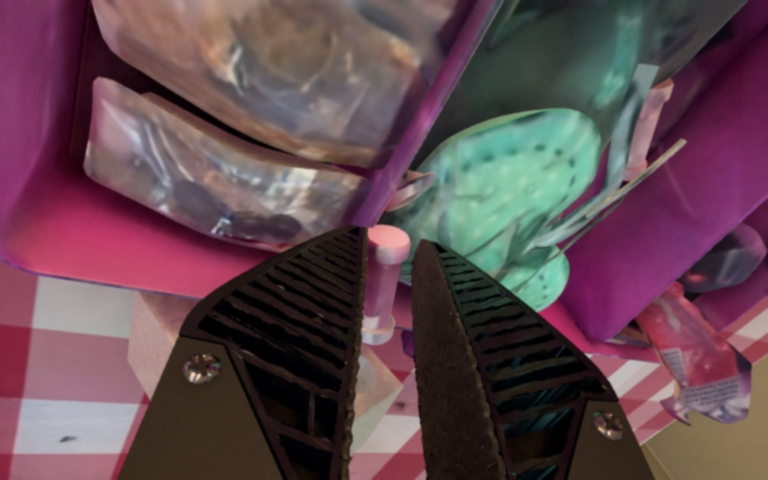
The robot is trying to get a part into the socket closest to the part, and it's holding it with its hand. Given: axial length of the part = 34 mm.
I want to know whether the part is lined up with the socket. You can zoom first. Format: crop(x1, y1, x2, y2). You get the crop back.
crop(250, 180, 500, 430)
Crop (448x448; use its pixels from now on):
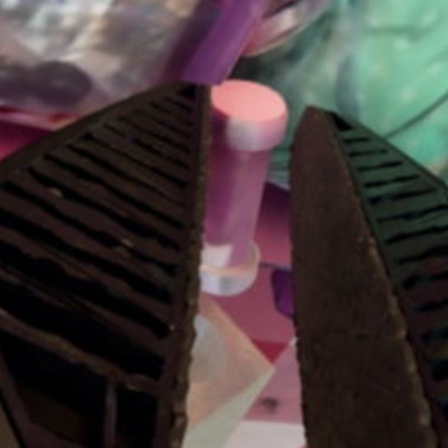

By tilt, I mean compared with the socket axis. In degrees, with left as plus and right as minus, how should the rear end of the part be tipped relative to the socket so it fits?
-12°

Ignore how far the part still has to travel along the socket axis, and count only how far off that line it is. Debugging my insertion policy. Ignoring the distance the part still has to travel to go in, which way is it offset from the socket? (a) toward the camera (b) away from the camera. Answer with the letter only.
b

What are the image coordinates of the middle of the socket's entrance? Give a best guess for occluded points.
(185, 344)

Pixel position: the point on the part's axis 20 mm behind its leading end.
(240, 175)

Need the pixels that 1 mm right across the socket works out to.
5.7

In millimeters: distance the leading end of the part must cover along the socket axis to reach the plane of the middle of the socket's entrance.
16.1 mm

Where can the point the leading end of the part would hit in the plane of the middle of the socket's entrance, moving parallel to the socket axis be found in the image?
(185, 331)
